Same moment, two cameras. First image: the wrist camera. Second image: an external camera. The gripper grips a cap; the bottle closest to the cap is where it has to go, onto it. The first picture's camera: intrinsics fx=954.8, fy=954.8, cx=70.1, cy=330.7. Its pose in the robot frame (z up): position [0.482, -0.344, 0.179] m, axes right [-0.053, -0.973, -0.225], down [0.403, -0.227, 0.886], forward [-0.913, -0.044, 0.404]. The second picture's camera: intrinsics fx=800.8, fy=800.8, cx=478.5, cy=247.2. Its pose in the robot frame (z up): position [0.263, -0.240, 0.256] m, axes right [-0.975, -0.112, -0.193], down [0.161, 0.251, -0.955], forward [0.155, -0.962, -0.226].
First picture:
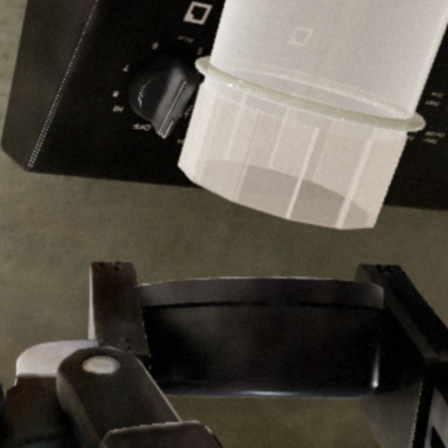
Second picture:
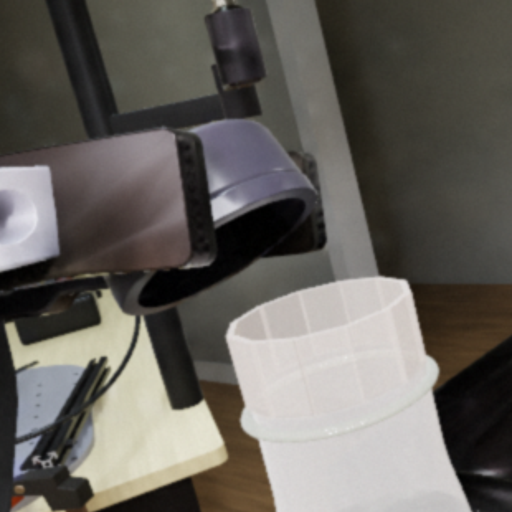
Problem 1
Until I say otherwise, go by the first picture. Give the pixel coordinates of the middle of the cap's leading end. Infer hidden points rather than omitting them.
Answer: (252, 288)
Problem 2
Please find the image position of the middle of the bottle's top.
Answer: (277, 190)
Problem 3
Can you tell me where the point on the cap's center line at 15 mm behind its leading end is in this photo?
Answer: (252, 379)
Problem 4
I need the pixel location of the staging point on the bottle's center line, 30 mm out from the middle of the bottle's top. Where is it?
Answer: (227, 342)
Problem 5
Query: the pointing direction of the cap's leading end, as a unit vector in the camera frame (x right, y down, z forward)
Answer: [0.01, -1.00, 0.04]
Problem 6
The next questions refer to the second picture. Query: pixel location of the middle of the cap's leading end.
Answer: (226, 253)
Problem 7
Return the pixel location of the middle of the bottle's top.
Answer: (320, 307)
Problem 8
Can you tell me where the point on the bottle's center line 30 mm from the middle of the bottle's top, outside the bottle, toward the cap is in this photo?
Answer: (280, 152)
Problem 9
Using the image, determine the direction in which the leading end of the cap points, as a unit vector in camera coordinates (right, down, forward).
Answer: [0.58, 0.81, -0.08]
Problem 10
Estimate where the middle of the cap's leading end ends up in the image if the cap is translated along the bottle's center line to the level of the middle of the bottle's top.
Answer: (245, 321)
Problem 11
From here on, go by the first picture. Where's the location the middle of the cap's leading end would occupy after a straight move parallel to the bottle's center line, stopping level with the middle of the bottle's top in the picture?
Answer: (278, 212)
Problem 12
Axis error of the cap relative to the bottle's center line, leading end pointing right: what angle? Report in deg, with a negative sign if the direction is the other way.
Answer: -18
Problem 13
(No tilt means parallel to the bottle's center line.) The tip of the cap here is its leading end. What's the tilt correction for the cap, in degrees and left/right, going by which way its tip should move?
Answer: 18° right
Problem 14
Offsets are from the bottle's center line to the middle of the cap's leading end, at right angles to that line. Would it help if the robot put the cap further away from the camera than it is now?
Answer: Yes
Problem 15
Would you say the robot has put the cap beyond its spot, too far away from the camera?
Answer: No
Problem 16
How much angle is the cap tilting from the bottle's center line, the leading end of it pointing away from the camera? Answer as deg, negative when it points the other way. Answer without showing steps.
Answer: +24
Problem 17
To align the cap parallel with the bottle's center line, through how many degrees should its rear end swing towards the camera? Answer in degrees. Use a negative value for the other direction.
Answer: -24
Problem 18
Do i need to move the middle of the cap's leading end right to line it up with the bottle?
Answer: no
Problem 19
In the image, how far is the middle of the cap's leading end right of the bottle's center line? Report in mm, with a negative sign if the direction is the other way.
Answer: +1.3
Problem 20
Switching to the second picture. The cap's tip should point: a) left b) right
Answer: a
